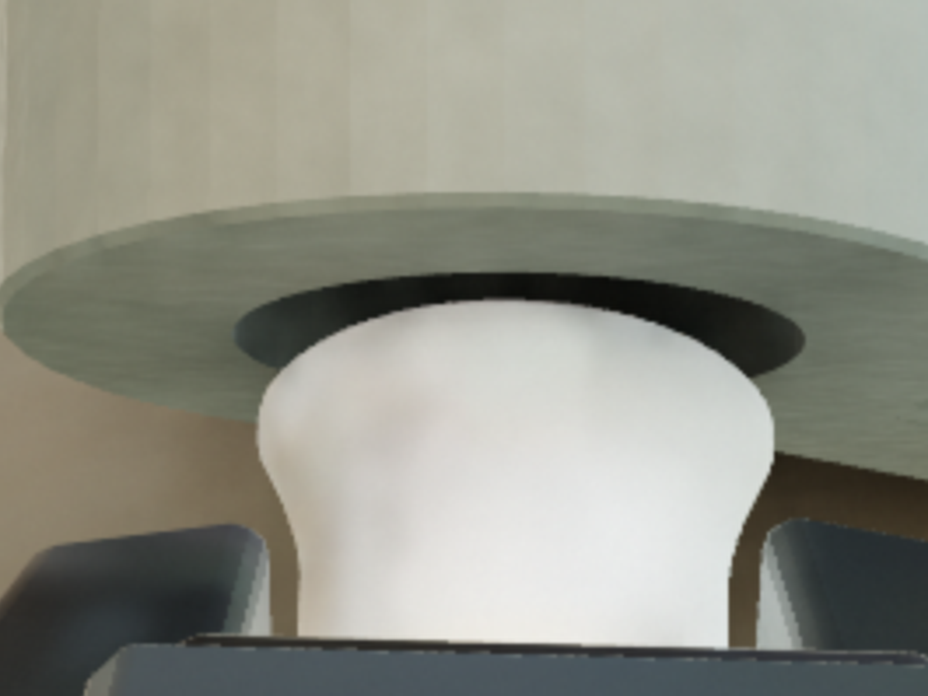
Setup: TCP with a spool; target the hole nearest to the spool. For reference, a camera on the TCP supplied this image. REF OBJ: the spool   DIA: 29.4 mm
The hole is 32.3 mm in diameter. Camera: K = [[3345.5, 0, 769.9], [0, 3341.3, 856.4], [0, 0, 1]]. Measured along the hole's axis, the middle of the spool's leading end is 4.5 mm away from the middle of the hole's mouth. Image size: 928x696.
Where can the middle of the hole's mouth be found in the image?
(520, 342)
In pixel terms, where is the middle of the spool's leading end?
(517, 430)
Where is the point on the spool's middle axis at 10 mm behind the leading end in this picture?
(515, 586)
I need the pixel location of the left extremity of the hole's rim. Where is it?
(233, 339)
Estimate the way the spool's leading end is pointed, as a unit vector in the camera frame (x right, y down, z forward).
[-0.02, -0.93, 0.37]
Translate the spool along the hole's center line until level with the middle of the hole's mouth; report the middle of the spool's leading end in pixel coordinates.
(517, 352)
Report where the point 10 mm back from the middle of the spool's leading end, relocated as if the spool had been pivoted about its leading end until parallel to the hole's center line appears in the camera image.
(517, 603)
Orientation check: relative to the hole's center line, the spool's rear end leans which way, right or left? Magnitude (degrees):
left, 1°
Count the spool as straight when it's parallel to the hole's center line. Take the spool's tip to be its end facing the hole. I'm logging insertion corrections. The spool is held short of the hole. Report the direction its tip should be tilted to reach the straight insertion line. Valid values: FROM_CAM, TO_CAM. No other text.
TO_CAM
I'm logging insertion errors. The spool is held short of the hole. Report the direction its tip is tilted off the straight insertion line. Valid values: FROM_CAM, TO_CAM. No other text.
FROM_CAM
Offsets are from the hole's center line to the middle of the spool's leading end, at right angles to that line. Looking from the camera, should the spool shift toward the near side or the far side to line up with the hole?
Near side
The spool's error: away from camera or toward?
Away from the camera.
